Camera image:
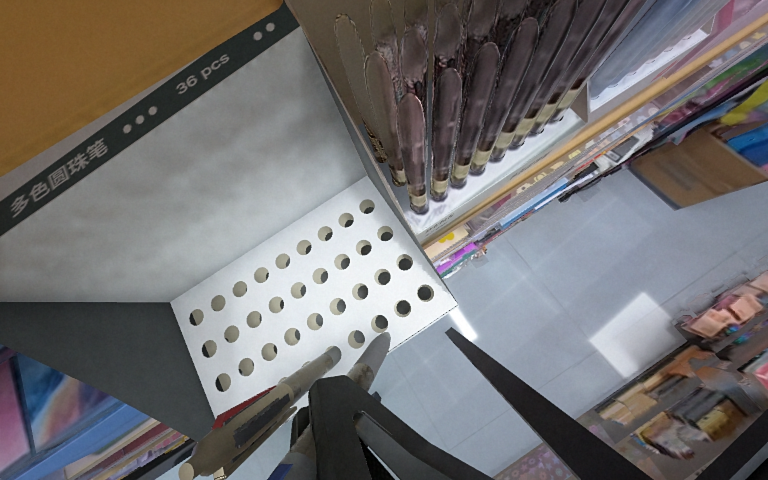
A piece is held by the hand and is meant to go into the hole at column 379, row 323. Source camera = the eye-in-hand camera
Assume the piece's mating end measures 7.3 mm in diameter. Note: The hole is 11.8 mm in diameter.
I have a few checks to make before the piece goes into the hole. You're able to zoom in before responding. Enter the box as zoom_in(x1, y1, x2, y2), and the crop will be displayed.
zoom_in(340, 280, 440, 380)
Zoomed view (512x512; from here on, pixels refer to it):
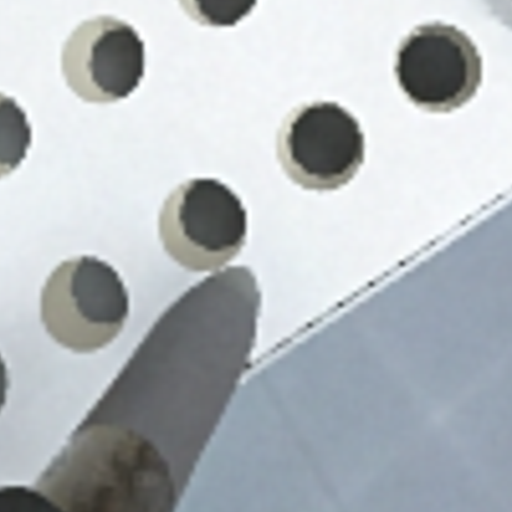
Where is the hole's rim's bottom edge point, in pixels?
(202, 272)
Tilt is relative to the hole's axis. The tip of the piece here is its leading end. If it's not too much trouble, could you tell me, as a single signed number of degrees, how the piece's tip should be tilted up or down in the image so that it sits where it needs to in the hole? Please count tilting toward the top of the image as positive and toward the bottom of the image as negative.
-12°
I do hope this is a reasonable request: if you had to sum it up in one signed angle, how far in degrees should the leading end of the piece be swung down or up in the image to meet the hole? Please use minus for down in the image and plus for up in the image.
-12°
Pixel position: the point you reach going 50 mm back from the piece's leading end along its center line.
(112, 488)
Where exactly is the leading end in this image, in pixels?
(245, 275)
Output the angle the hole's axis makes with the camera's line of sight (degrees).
9°
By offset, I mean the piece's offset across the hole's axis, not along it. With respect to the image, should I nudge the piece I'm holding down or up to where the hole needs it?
up
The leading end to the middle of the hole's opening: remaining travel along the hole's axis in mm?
Hard to tell when looking along the axis: about 7 to 26 mm. A look from the side would help.
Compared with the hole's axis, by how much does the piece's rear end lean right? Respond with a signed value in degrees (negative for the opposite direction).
-8
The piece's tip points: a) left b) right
b
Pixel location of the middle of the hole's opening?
(202, 224)
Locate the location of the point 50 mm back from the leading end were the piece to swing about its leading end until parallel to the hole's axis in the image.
(191, 359)
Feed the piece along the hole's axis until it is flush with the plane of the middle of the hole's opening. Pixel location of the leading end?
(253, 262)
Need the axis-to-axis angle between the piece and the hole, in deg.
15°
